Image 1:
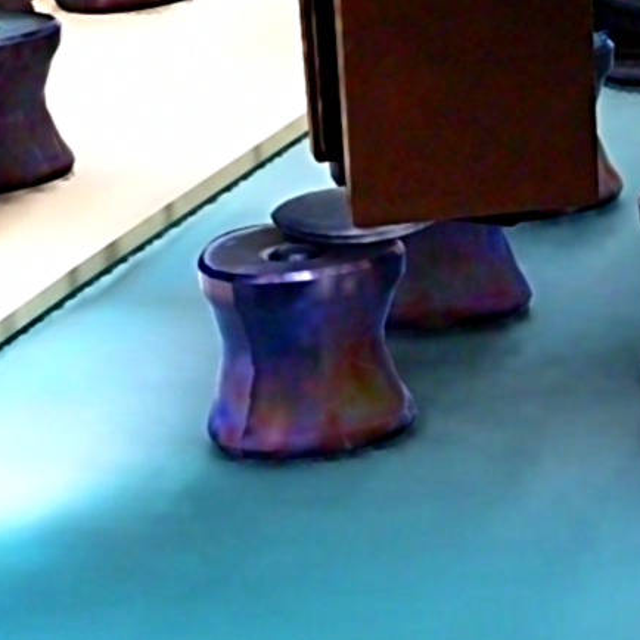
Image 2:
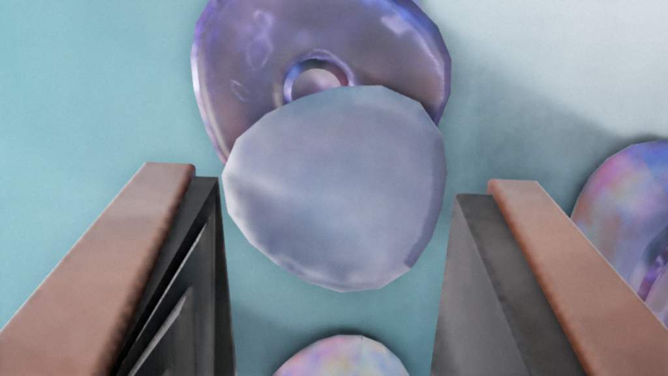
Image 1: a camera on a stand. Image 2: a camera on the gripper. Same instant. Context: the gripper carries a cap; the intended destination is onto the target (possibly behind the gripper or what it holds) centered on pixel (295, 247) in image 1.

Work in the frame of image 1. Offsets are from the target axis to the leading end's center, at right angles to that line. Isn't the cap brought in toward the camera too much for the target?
No

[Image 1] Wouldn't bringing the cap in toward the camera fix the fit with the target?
Yes

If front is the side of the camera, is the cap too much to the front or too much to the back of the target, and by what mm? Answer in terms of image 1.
Too much to the back, 3.5 mm.

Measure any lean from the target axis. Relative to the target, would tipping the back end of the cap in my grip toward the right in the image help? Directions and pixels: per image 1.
Yes

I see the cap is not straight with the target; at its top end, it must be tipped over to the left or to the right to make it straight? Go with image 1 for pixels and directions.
It must be tipped to the right.

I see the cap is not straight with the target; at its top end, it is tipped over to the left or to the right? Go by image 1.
It is tipped to the left.

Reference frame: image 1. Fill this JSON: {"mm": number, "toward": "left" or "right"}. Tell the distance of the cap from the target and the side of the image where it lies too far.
{"mm": 7.7, "toward": "right"}

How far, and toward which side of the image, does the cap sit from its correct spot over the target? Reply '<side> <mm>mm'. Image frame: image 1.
right 7.7mm
